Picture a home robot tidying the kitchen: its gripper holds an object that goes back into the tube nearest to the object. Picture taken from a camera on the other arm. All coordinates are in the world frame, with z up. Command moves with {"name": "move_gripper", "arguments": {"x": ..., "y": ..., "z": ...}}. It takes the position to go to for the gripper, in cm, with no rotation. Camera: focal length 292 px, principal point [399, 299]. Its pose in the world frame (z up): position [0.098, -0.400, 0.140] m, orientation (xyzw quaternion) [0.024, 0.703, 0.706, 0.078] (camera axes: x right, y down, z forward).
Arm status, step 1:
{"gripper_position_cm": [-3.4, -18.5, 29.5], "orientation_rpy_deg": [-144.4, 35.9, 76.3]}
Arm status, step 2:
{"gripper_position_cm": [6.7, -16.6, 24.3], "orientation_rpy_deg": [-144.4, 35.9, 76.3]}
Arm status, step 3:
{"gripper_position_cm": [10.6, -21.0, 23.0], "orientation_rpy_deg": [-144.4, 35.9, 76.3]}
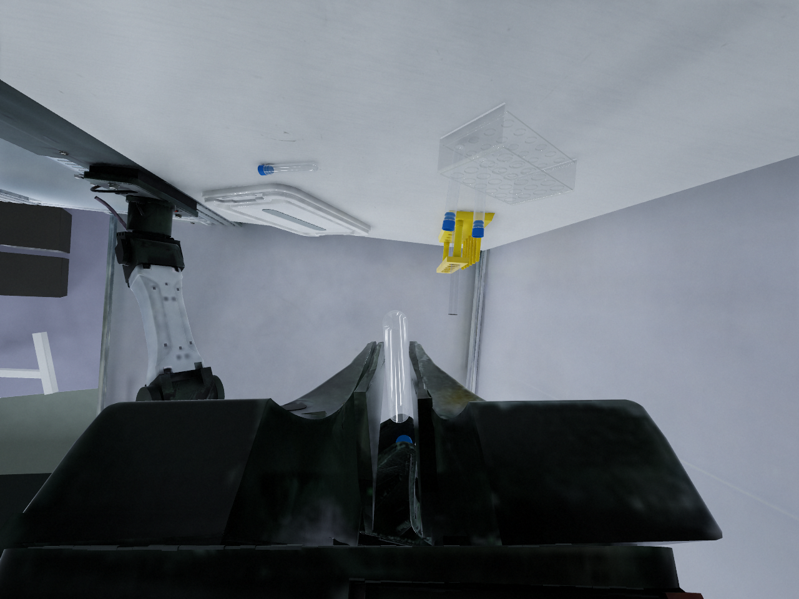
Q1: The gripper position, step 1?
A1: [-3.4, -18.5, 29.5]
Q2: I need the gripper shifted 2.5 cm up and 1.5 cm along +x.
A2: {"name": "move_gripper", "arguments": {"x": 12.1, "y": -21.0, "z": 25.5}}
